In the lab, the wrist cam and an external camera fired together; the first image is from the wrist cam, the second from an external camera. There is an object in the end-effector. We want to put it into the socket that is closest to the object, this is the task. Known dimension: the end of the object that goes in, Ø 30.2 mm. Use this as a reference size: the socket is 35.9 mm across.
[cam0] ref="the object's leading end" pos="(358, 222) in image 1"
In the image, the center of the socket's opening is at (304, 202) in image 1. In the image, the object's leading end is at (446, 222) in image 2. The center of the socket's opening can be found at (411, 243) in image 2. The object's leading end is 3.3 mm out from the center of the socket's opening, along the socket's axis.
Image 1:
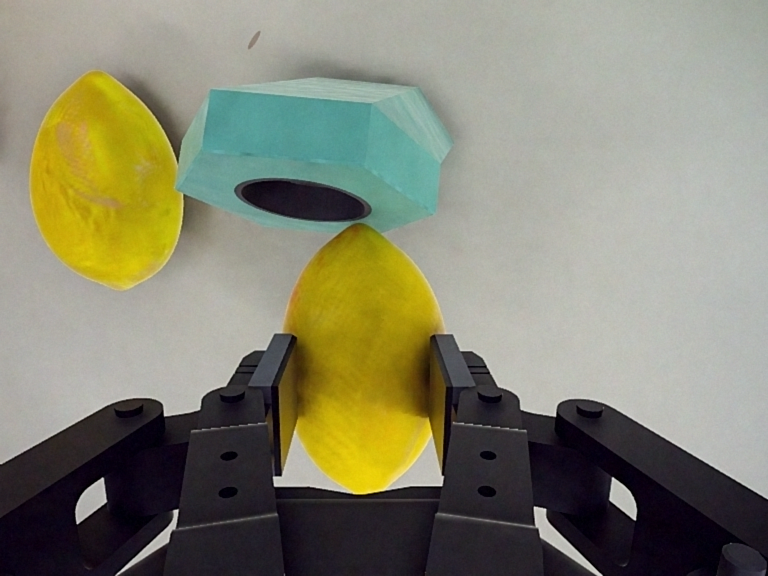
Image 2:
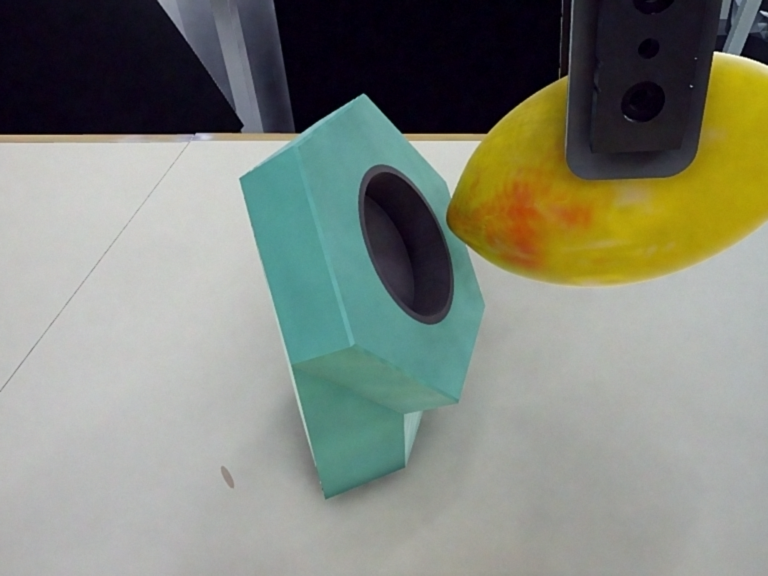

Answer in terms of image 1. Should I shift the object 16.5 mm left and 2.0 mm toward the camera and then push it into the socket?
No. Tilt the object's tail end 9 degrees left and 9 degrees toward the camera, pivoting on its leading end. Then make that move, and slide it straight in.
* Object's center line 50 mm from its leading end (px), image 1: (364, 391)
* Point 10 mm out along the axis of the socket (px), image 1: (299, 236)
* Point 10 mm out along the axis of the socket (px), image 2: (448, 228)
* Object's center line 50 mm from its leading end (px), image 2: (659, 165)
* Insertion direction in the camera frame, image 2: [-0.80, 0.29, 0.52]
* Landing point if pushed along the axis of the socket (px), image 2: (435, 227)
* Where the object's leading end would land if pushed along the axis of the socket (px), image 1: (359, 212)
